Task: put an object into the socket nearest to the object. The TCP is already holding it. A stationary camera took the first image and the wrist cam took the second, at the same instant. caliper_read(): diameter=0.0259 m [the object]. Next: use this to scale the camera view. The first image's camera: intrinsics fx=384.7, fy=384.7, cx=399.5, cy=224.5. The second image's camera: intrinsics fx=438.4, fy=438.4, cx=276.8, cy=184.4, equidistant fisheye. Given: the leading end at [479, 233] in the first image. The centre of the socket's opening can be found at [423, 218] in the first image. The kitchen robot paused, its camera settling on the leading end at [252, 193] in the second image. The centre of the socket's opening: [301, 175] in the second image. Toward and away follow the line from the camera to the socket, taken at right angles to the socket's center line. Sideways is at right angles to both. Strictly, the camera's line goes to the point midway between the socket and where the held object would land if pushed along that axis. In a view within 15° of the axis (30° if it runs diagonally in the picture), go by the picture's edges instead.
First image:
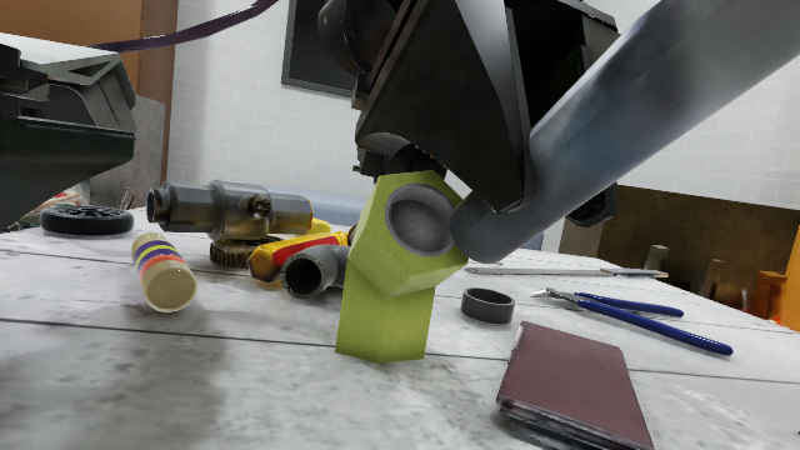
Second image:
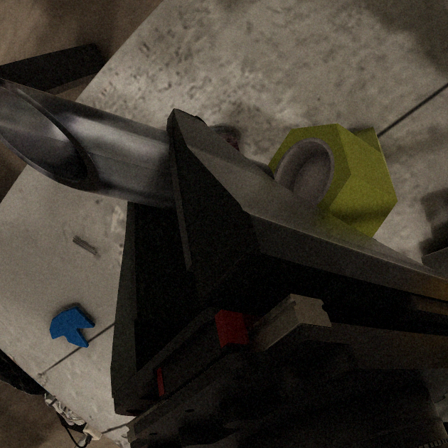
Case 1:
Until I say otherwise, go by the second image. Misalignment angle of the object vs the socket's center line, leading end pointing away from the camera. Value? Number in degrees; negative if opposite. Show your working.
Leading end at [252, 193]
50 mm back along its center line: [141, 163]
If it were straight, that would be at [144, 148]
The difference has a component of 2.1 px nearer to the camera
At about 1.18 px/mm, that's 2.1 / 1.18 = 1.8 mm
Its tail end leans asin(1.8 / 50) = 2° that way, so its leading end points further from the camera
So: 2
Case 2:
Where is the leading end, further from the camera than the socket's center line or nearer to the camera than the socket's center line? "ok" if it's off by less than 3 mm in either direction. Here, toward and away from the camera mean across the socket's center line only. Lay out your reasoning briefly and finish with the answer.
The second image: leading end at [252, 193], socket at [301, 175]
The first image: leading end at [479, 233], socket at [423, 218]
Let g be the gap along the axis, d the offset away from the second image's camera, and s the offset downward in the second image
s ≈ 14.1 mm
In the second image it looks 14.2 mm out along the axis: 0.73 g + 0.68 d - 0.04 s = 14.2
In the first image it looks 19.5 mm across the axis (right is positive): 0.93 d + 0.37 s = 19.5
Solving: g = 5.9 mm, d = 15.4 mm
So: Further
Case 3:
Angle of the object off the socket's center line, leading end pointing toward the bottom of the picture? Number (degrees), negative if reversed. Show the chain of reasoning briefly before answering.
Leading end at [252, 193]
50 mm back along its center line: [141, 163]
If it were straight, that would be at [144, 148]
The difference has a component of 15.3 px toward the bottom of the picture
At about 3.0 px/mm, that's 15.3 / 3.0 = 5.1 mm
Its tail end leans asin(5.1 / 50) = 6° that way, so its leading end points toward the top of the picture
So: -6
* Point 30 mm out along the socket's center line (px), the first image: [457, 178]
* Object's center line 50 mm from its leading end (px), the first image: [576, 150]
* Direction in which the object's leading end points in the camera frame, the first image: [-0.37, 0.47, 0.80]
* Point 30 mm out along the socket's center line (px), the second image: [243, 146]
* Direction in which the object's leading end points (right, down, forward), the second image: [0.71, 0.21, 0.68]
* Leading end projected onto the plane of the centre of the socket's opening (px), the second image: [263, 197]
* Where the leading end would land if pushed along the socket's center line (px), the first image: [471, 238]
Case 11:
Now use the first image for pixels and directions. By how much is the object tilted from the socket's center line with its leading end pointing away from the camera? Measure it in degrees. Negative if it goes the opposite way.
-6
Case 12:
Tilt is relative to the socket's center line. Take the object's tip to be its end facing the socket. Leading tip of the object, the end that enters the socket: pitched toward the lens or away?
Toward the lens
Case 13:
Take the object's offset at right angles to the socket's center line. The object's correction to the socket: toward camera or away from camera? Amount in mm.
Toward camera, 9.5 mm.
